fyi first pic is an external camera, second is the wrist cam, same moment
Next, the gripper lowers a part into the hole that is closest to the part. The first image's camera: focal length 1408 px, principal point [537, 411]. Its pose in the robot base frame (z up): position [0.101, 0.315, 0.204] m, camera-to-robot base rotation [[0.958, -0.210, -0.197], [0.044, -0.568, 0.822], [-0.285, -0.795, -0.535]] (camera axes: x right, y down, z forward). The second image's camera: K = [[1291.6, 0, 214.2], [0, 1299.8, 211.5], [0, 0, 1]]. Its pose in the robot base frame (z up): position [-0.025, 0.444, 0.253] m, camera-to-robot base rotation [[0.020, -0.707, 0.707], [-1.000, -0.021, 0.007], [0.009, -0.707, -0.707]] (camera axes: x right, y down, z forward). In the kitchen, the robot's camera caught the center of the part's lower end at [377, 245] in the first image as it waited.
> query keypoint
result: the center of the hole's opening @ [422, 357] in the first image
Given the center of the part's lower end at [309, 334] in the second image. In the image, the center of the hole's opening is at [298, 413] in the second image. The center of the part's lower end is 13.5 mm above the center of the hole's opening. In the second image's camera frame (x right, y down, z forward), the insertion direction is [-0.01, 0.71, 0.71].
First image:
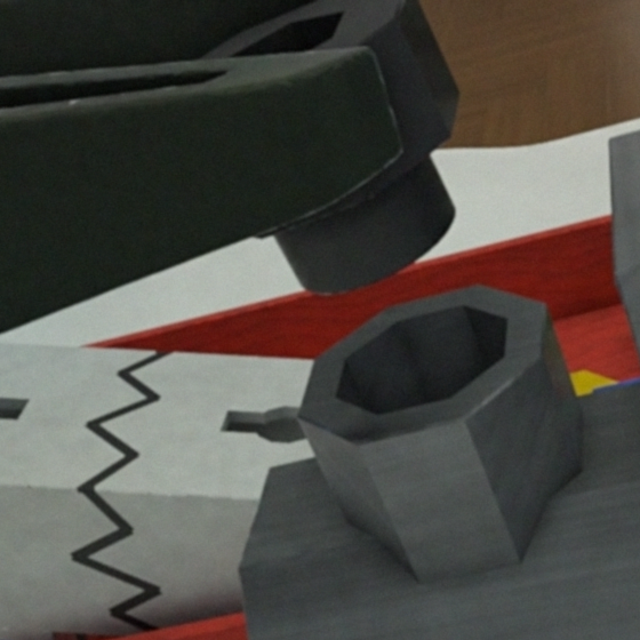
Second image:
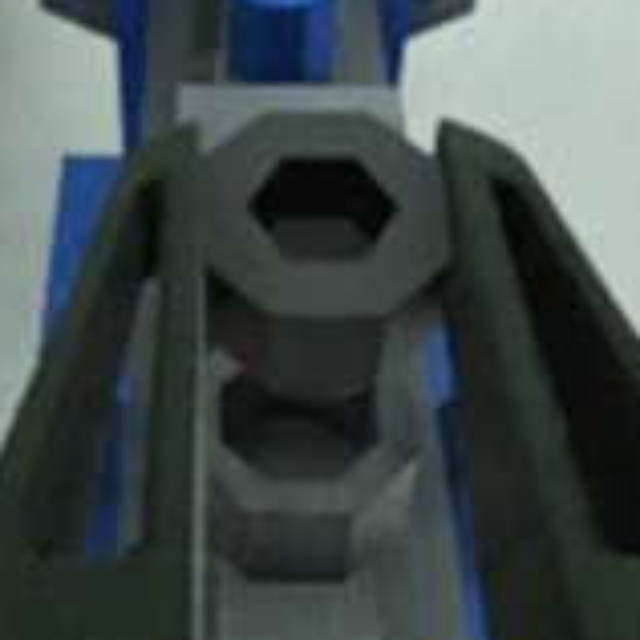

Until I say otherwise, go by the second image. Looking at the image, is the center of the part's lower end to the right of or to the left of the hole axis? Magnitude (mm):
0.5 mm right
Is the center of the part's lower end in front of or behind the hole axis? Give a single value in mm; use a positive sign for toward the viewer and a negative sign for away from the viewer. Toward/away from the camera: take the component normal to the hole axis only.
-0.2
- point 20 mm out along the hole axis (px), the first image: [353, 185]
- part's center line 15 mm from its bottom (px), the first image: [307, 108]
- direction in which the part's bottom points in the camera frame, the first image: [0.37, 0.78, 0.51]
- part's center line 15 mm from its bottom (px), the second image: [318, 246]
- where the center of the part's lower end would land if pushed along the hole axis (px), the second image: [302, 412]
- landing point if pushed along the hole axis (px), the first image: [423, 359]
